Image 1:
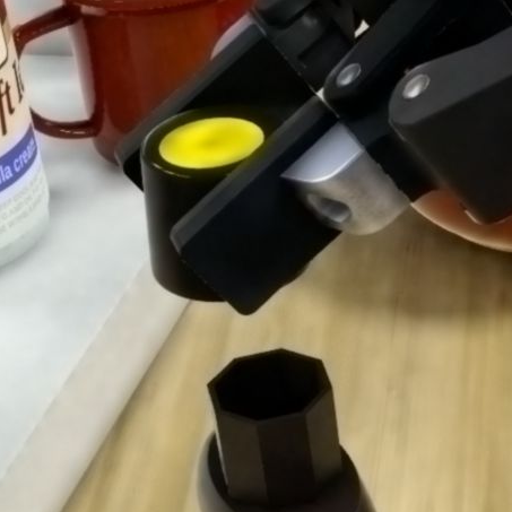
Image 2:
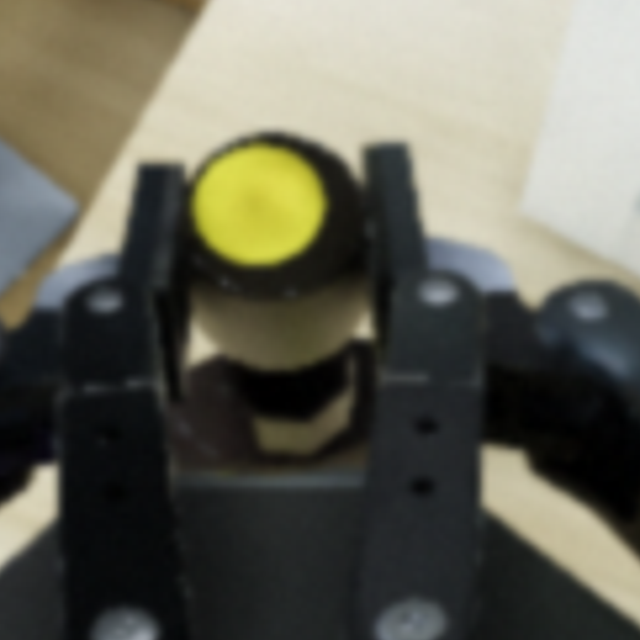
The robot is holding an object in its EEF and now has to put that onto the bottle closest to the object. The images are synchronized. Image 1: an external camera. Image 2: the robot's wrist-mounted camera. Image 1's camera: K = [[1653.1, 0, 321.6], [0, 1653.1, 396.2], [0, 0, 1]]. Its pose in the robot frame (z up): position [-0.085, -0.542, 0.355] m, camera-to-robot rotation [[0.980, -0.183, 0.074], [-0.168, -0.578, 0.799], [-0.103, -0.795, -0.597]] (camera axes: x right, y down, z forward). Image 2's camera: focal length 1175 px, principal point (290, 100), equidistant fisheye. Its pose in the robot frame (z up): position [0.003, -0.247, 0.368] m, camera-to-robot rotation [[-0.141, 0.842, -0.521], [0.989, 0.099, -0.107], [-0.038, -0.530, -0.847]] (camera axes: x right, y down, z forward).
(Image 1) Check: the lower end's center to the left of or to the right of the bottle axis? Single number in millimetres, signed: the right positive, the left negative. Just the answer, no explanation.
-3
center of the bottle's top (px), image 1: (269, 385)
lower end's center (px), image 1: (233, 257)
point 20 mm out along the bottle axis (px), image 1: (257, 305)
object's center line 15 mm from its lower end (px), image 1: (223, 190)
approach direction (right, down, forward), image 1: [0.10, 0.80, 0.60]
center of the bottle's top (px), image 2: (287, 361)
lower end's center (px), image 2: (279, 279)
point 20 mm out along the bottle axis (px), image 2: (282, 323)
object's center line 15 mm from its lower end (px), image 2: (275, 242)
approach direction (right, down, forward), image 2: [0.04, 0.53, 0.85]
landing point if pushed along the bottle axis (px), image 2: (286, 345)
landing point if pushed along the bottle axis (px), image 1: (254, 390)
